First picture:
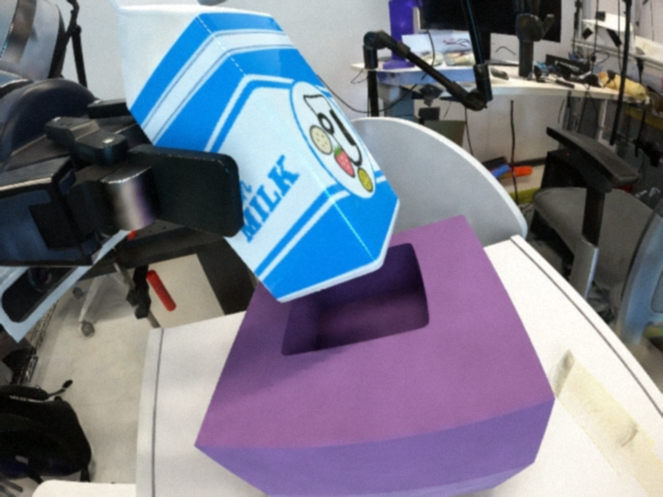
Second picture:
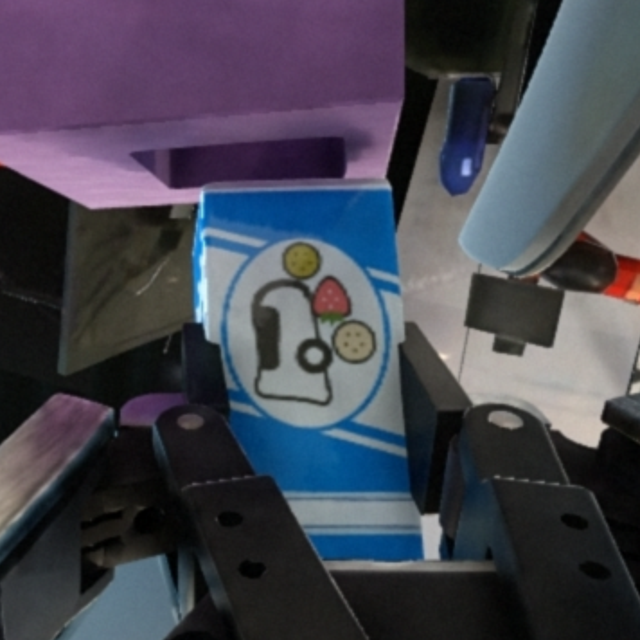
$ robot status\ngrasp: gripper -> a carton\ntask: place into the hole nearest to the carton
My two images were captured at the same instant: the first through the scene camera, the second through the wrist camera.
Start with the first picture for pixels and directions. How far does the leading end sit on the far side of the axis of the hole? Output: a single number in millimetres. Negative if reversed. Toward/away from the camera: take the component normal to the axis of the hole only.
7.5

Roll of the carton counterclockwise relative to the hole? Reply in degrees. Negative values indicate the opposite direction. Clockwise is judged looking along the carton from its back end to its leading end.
-13

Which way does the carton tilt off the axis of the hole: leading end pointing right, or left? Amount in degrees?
12 deg right

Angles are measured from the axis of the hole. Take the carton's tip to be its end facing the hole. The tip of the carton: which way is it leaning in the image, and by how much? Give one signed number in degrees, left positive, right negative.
-12°

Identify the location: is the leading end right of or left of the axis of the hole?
right

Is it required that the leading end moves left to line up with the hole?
yes

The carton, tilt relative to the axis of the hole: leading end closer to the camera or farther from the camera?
closer

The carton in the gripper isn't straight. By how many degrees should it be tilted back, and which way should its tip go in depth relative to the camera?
7°, tip away from the camera
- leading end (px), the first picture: (344, 252)
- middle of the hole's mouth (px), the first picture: (353, 293)
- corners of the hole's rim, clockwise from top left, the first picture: (300, 271), (413, 240), (433, 325), (277, 357)
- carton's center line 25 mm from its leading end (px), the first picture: (298, 190)
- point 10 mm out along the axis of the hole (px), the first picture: (342, 269)
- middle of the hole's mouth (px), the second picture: (246, 166)
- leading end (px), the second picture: (281, 214)
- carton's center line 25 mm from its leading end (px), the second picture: (288, 322)
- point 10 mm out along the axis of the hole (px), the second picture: (246, 211)
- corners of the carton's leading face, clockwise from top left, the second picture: (201, 179), (391, 173), (347, 242), (193, 246)
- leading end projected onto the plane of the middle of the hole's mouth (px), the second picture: (281, 164)
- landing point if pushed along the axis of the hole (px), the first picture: (355, 278)

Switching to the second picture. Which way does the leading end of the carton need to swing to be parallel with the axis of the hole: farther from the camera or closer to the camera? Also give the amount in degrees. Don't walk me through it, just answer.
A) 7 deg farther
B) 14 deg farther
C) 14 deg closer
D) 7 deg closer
C

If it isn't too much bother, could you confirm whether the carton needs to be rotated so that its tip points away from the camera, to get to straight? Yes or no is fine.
No

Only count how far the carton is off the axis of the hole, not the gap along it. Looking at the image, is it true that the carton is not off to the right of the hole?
No
